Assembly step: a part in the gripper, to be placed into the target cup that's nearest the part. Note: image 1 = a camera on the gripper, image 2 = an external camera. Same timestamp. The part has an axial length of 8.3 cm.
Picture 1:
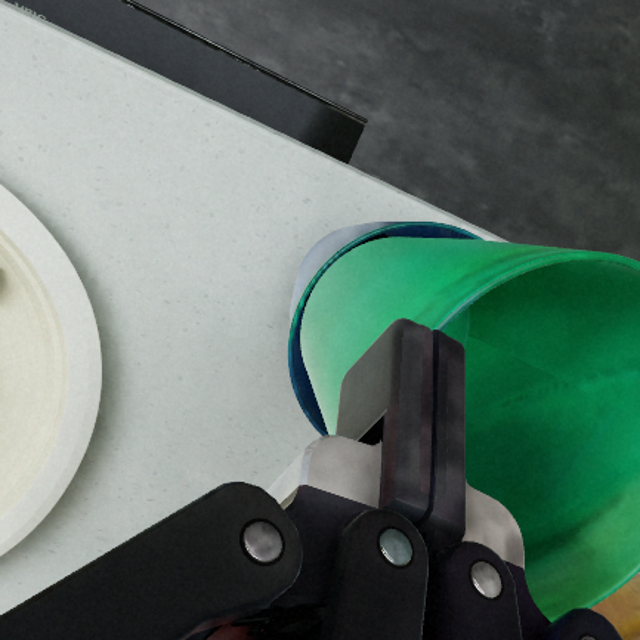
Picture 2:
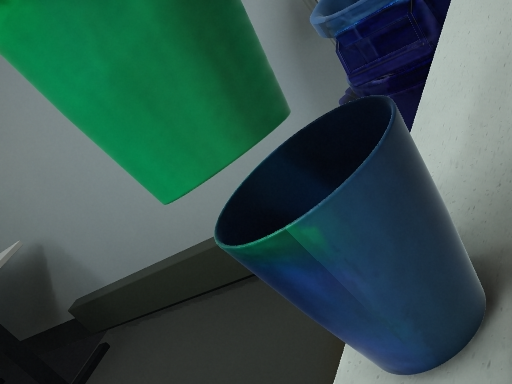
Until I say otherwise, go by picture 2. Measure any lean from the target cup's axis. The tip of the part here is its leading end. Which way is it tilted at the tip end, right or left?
left

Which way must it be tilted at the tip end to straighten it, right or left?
right

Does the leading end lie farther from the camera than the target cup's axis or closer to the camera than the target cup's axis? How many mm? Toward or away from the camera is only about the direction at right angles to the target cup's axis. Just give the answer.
11 mm closer

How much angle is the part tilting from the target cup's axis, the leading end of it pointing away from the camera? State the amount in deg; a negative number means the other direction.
-9

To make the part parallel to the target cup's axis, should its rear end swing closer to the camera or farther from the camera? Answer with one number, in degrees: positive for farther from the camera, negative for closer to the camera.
-9
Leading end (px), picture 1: (388, 327)
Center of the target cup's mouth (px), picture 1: (415, 348)
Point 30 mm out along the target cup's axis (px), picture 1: (445, 380)
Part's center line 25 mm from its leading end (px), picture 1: (427, 356)
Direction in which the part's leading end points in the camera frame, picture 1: [-0.38, -0.27, 0.88]
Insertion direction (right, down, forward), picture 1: [-0.23, -0.24, 0.94]
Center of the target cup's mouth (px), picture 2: (298, 167)
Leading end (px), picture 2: (227, 157)
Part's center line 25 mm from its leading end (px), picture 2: (181, 94)
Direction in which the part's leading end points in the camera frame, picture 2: [0.58, 0.80, 0.15]
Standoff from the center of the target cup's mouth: 22 mm
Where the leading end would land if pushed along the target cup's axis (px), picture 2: (268, 205)
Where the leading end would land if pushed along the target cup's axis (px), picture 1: (370, 308)
